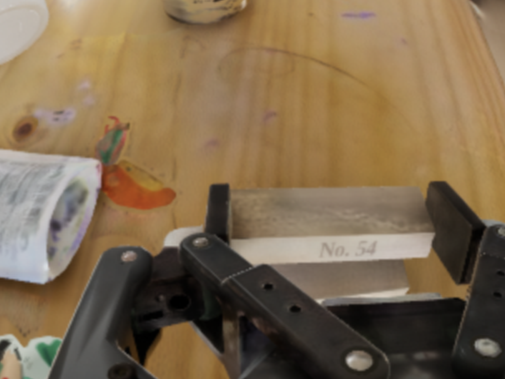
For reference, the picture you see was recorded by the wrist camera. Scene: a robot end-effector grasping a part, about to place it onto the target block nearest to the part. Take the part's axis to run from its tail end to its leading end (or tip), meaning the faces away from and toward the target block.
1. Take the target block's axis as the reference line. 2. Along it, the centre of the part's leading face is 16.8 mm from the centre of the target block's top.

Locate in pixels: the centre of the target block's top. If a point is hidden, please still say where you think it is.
[316, 271]

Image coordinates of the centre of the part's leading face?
[327, 236]

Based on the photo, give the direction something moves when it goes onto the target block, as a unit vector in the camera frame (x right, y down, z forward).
[0.04, 0.51, 0.86]

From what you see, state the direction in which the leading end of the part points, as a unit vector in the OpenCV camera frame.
[-0.02, 0.70, 0.71]

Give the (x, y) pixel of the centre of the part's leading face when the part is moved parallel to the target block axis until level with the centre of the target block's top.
[322, 255]

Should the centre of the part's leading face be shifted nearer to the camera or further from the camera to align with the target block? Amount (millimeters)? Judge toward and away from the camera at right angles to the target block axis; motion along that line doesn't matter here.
7.9 mm nearer

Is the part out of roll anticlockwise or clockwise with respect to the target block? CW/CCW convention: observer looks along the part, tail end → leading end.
clockwise

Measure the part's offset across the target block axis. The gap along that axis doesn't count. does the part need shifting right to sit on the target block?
no

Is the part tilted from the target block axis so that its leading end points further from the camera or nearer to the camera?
nearer

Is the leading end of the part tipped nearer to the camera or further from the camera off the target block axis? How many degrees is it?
15° nearer
